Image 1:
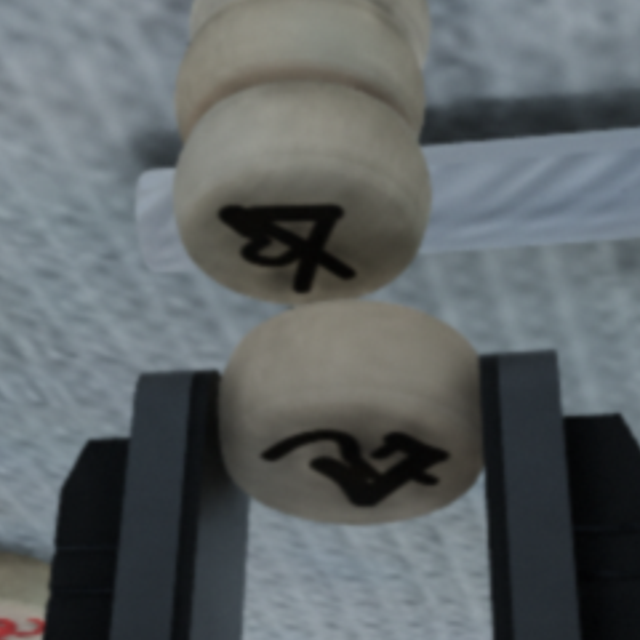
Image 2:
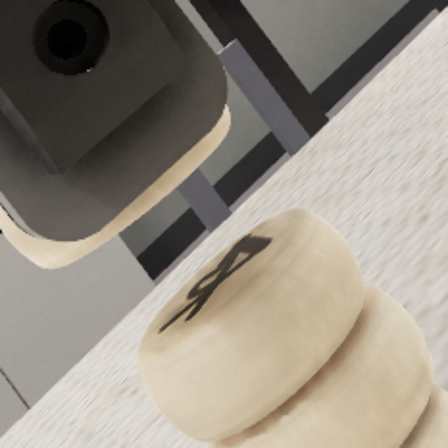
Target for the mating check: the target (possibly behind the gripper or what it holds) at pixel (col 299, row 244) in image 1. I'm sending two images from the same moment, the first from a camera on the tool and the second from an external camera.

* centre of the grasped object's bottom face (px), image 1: (354, 366)
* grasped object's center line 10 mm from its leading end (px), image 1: (352, 459)
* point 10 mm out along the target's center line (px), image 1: (294, 330)
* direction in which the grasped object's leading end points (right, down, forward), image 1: [0.05, -0.85, 0.53]
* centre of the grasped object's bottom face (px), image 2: (143, 196)
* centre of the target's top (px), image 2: (220, 276)
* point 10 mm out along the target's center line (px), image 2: (164, 201)
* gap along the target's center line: 12.6 mm
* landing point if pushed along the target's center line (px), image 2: (217, 295)
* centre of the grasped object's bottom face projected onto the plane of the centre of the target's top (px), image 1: (357, 256)
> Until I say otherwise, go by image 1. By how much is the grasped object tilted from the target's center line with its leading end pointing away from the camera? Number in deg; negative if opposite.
1
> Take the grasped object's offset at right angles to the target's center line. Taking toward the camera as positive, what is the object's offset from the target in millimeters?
-1.6 mm
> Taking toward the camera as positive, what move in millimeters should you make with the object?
1.6 mm
